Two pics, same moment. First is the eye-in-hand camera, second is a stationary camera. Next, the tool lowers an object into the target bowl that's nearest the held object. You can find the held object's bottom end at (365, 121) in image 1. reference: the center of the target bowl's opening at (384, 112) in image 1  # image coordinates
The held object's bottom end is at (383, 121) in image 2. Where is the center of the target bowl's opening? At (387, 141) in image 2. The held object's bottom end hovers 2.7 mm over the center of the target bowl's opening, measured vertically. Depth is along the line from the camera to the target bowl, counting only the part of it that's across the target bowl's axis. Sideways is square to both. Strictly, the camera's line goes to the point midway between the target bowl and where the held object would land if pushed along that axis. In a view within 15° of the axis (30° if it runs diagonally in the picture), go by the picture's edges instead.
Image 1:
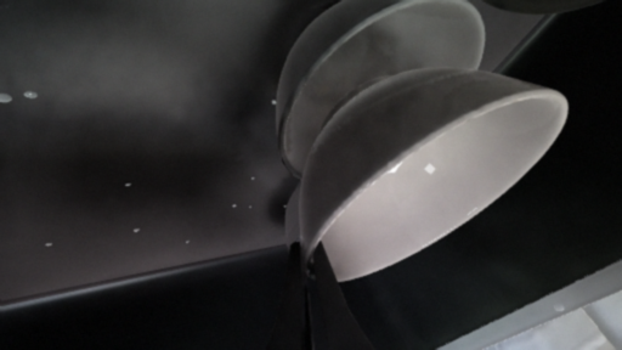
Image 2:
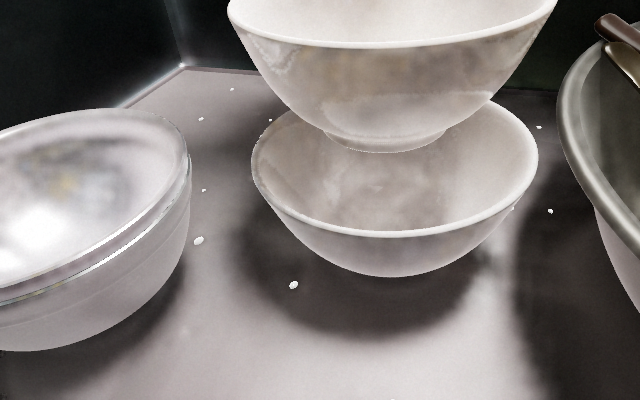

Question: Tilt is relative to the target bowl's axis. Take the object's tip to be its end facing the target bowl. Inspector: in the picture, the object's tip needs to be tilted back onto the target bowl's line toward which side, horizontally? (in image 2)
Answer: Right

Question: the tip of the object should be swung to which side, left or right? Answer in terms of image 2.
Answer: right

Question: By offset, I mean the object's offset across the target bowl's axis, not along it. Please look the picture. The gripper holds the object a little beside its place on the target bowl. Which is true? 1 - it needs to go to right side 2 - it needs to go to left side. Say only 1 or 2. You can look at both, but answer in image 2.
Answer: 1

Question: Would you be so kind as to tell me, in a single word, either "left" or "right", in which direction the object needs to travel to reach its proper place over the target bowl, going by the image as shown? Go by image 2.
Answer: right

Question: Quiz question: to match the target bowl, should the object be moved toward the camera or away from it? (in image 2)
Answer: Toward it

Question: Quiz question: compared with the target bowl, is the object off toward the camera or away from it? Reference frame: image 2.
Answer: Away from it

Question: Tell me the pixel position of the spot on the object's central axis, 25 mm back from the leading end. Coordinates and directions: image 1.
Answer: (394, 158)

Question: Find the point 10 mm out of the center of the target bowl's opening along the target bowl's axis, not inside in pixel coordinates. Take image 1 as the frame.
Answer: (395, 125)

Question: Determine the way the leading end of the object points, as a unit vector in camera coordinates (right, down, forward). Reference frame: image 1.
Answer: [-0.43, -0.74, 0.52]

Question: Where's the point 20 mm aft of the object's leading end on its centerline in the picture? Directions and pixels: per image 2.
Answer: (384, 77)

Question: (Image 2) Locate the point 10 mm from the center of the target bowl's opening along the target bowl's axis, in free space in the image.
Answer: (387, 120)

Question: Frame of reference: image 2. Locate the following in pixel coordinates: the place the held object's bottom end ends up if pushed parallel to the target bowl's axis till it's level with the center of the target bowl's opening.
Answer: (383, 126)

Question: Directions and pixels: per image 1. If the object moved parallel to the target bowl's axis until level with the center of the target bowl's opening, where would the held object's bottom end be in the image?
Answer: (363, 118)

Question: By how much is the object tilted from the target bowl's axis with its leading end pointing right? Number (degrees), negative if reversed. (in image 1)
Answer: -1

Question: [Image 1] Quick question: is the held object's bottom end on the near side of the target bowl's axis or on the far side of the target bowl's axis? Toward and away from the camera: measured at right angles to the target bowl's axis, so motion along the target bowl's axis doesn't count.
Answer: Near side

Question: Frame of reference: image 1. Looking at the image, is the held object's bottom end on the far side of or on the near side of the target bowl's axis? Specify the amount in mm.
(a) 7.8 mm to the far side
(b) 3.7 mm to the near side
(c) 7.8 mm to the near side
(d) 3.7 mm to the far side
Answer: c
